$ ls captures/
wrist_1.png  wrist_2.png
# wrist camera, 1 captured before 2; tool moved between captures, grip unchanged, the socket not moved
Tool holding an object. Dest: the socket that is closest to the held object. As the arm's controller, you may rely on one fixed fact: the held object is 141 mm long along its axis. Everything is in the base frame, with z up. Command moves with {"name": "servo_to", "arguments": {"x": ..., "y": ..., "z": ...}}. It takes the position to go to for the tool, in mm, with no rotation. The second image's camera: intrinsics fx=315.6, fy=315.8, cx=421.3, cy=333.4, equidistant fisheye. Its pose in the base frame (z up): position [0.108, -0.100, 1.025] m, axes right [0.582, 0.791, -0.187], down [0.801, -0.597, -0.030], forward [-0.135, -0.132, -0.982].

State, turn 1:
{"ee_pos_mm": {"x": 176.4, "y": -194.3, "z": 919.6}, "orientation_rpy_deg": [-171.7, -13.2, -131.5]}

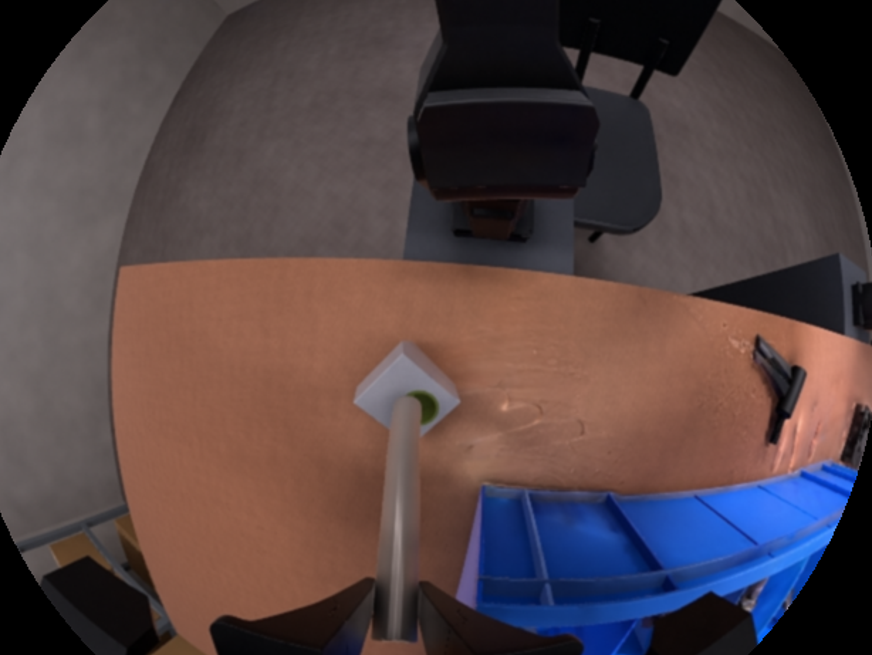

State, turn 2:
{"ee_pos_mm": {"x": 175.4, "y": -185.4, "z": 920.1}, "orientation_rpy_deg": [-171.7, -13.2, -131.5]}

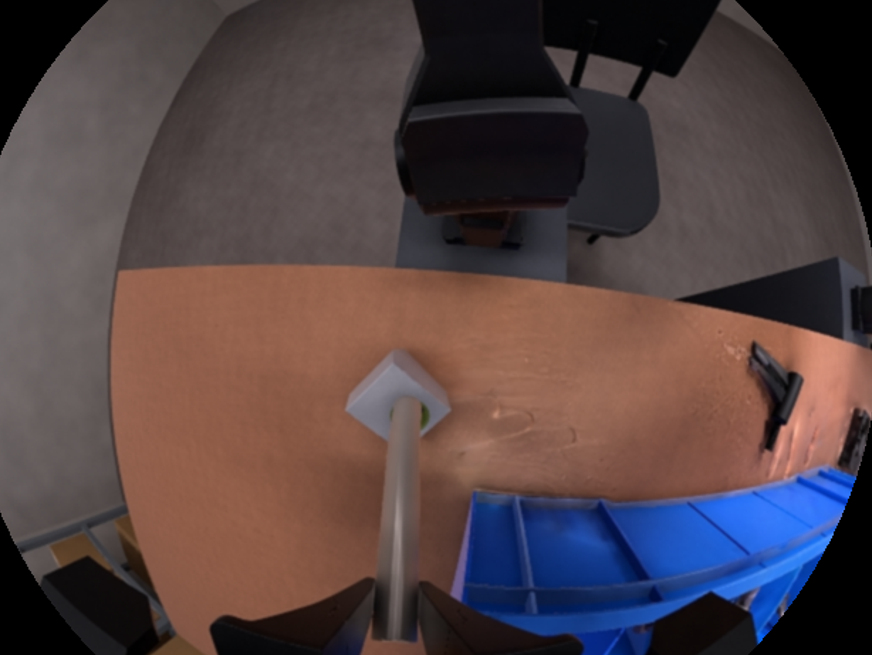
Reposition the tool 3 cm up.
{"name": "servo_to", "arguments": {"x": 175.4, "y": -185.4, "z": 950.1}}
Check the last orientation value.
[-171.7, -13.2, -131.5]
